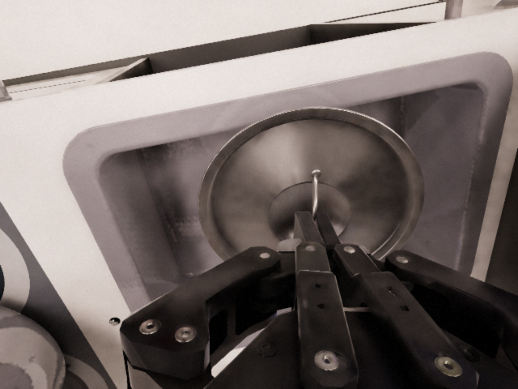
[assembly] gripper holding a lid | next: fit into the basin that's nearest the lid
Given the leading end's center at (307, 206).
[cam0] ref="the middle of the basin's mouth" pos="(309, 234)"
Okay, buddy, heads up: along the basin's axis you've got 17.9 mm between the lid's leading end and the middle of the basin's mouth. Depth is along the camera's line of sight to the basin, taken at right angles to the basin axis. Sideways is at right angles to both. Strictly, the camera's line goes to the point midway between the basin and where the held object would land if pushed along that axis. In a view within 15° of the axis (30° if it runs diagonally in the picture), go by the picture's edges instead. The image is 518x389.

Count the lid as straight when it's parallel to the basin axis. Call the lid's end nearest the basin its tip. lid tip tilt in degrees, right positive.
12

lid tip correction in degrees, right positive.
-12

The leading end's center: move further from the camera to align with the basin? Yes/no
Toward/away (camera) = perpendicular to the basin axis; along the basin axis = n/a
yes

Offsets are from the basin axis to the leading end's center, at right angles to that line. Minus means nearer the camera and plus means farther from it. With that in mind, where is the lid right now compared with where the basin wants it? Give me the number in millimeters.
-32.2 mm

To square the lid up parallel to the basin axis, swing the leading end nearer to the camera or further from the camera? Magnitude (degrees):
1° further
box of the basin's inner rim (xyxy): [86, 77, 491, 352]
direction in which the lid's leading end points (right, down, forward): [0.02, -0.56, 0.83]
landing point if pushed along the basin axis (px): (298, 192)
